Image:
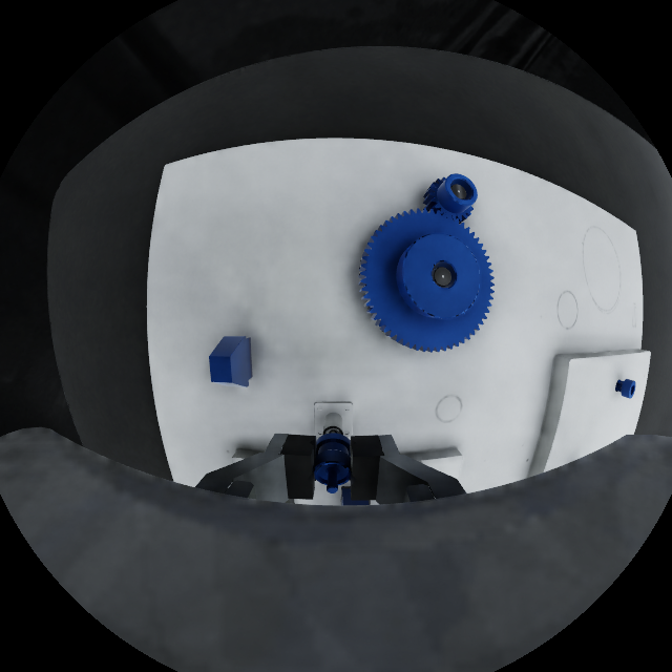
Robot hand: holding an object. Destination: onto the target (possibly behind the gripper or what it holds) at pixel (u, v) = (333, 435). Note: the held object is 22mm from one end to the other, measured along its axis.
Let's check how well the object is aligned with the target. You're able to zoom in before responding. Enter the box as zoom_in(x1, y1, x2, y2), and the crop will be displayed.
zoom_in(300, 400, 410, 510)
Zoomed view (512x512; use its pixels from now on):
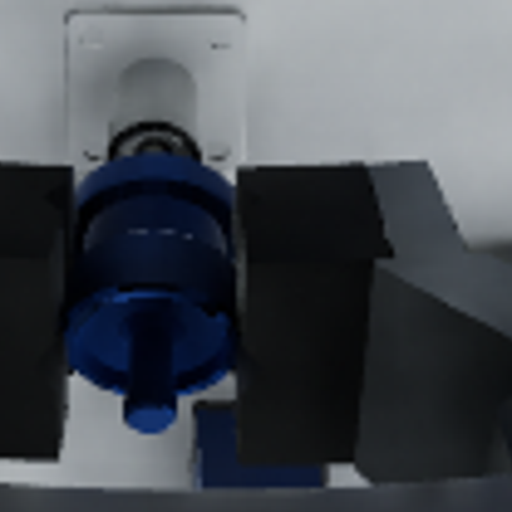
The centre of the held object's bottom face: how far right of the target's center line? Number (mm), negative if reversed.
0
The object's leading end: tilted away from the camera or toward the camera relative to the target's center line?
Toward
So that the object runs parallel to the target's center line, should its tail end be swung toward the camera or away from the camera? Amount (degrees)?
Toward, 12°
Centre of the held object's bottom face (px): (155, 214)
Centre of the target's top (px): (153, 165)
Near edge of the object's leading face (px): (157, 148)
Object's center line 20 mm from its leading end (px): (149, 396)
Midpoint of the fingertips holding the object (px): (155, 234)
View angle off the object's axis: 42°
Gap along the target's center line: 6 mm
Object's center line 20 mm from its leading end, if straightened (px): (151, 353)
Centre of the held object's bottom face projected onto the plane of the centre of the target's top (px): (156, 182)
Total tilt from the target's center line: 12°
